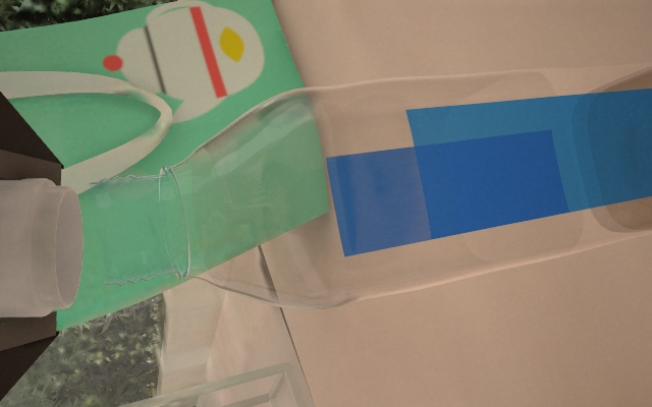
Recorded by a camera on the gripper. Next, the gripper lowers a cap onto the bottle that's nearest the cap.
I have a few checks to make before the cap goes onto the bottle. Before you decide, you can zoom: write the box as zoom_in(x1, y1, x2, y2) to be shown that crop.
zoom_in(0, 90, 250, 340)
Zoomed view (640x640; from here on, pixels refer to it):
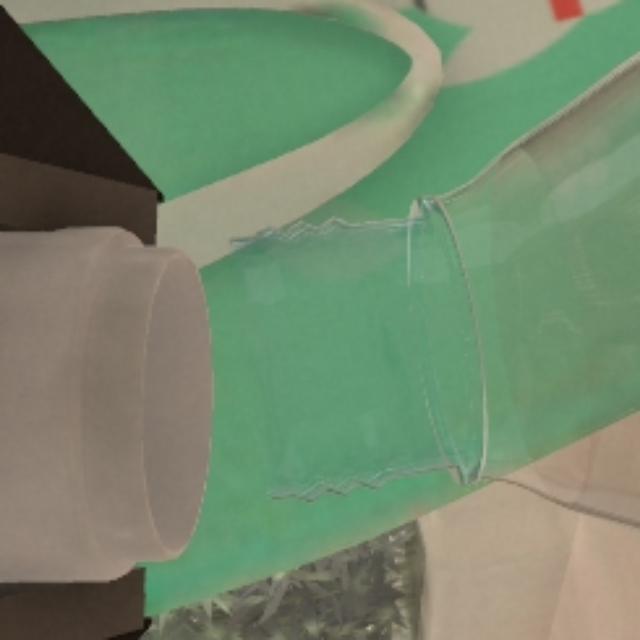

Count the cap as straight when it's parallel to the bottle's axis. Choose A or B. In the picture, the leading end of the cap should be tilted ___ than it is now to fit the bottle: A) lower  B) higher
B

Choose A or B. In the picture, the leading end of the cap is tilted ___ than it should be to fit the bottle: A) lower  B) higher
A

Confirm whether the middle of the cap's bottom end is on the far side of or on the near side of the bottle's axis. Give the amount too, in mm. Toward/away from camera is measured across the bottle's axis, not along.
Hard to tell from this view: probably between 13.0 mm to the near side and 2.0 mm to the far side. I'd look again from closer, or from another side.

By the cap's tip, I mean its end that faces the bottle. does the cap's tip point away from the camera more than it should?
no
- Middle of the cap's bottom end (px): (180, 402)
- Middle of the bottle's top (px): (273, 366)
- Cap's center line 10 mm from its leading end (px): (64, 403)
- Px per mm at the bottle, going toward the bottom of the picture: 10.5
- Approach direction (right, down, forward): [0.90, -0.14, 0.41]
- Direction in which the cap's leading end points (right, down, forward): [0.98, 0.00, 0.18]
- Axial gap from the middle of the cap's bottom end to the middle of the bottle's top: 8.6 mm
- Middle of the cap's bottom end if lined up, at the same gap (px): (177, 380)
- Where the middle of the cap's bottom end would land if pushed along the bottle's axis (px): (277, 387)
